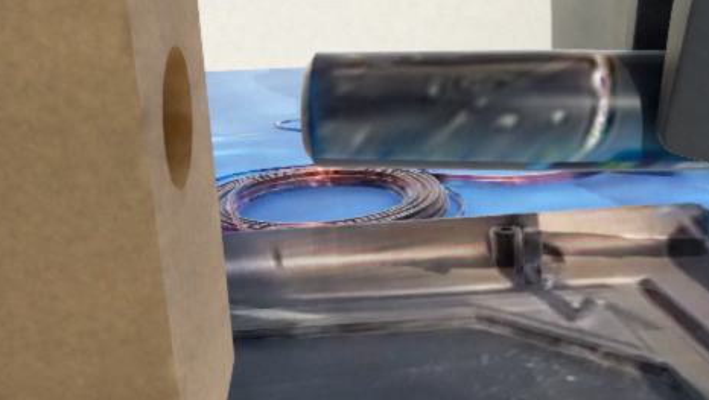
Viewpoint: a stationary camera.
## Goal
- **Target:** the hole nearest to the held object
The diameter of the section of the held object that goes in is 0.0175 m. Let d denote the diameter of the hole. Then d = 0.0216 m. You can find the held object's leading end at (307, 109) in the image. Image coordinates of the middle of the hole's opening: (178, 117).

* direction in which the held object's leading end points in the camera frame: [-0.99, 0.00, 0.15]
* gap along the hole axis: 19 mm

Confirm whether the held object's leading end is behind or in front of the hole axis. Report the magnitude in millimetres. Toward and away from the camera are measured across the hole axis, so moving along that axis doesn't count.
2 mm behind

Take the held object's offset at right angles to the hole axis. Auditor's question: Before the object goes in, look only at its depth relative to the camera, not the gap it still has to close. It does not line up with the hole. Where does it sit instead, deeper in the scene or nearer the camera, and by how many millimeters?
Deeper in the scene, 2 mm

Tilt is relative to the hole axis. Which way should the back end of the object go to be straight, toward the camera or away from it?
Away from the camera, by 6°.

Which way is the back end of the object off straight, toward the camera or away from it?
Toward the camera, by 6°.

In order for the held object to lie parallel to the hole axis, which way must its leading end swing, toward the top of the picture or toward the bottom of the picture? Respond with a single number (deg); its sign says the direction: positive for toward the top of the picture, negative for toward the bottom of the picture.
-2

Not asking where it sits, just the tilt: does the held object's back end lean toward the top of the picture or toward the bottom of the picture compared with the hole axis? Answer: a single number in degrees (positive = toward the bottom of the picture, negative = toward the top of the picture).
2

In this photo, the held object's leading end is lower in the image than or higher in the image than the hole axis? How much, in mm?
1 mm higher
